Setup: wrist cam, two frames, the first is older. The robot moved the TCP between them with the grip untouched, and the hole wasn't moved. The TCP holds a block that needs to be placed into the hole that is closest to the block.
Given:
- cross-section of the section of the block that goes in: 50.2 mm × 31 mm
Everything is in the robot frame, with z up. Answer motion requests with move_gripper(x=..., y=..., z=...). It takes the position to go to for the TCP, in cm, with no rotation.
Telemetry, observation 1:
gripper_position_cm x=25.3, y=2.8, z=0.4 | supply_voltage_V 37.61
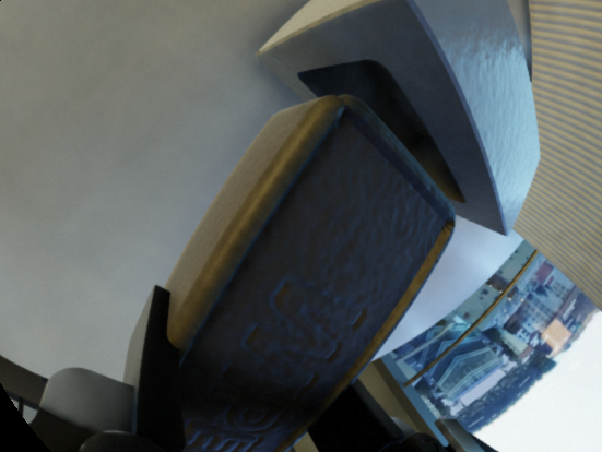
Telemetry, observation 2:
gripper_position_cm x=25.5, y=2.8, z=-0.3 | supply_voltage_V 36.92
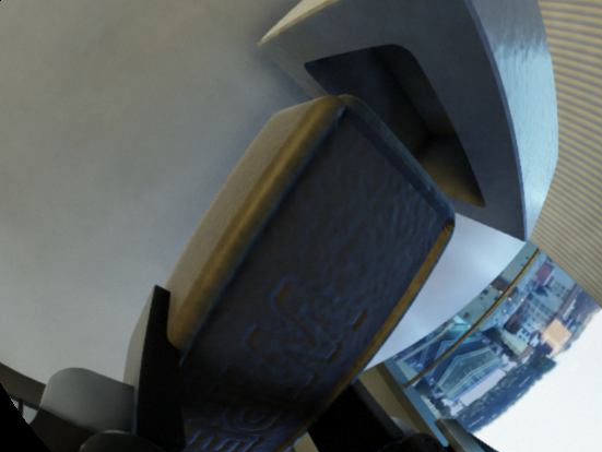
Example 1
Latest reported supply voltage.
36.92 V
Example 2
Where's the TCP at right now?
x=25.5, y=2.8, z=-0.3
